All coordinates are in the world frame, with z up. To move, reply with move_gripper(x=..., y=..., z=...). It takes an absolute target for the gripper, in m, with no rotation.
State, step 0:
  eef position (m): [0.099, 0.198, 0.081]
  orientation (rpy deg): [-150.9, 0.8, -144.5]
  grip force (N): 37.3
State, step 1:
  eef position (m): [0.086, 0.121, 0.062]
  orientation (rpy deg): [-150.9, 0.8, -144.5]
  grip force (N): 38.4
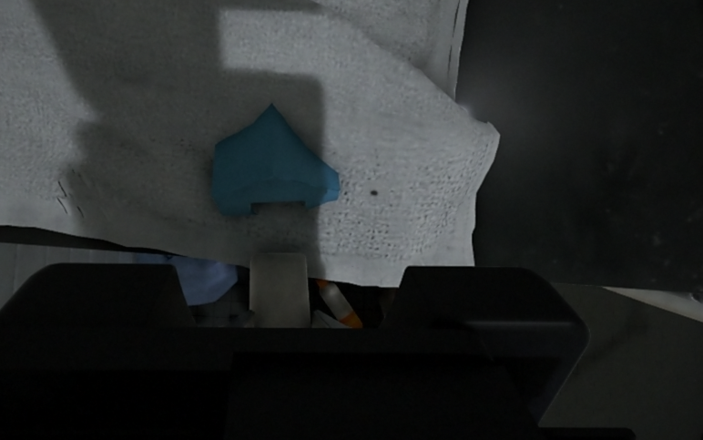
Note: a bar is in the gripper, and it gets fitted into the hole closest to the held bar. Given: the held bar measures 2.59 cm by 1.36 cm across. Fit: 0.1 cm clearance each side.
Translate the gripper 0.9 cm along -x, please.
move_gripper(x=0.077, y=0.121, z=0.062)
